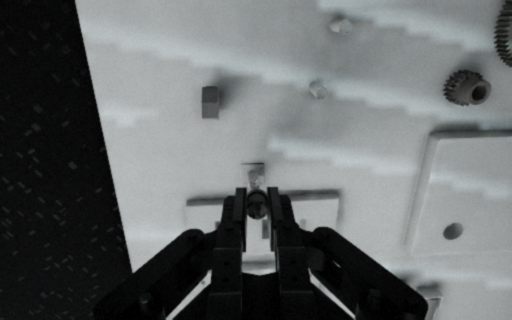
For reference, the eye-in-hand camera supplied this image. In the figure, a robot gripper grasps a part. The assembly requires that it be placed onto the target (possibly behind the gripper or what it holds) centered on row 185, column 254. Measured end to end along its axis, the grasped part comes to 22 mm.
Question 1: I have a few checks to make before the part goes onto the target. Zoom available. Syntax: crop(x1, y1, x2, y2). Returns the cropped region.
crop(210, 150, 310, 250)
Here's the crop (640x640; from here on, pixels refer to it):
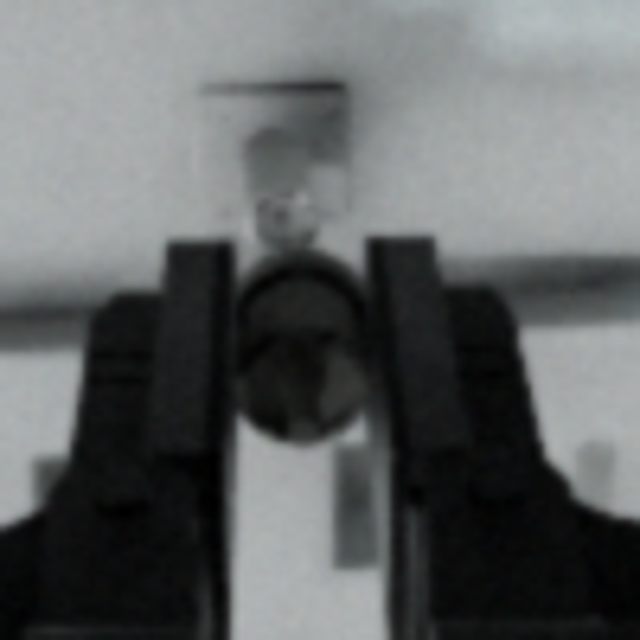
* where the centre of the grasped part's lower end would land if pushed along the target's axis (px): (290, 248)
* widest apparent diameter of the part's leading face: 143 px
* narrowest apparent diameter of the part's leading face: 122 px
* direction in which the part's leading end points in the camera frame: [-0.01, -0.42, 0.91]
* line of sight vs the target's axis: 29 deg
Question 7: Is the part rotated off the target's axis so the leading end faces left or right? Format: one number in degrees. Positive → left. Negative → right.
-4
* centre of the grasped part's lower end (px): (300, 308)
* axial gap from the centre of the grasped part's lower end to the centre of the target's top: 12.6 mm
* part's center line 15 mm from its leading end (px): (302, 389)
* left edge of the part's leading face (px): (229, 317)
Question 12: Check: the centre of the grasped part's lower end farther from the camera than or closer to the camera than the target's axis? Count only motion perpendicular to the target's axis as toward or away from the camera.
farther
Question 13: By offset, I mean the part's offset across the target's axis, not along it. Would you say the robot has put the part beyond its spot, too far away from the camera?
Yes
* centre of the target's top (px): (283, 224)
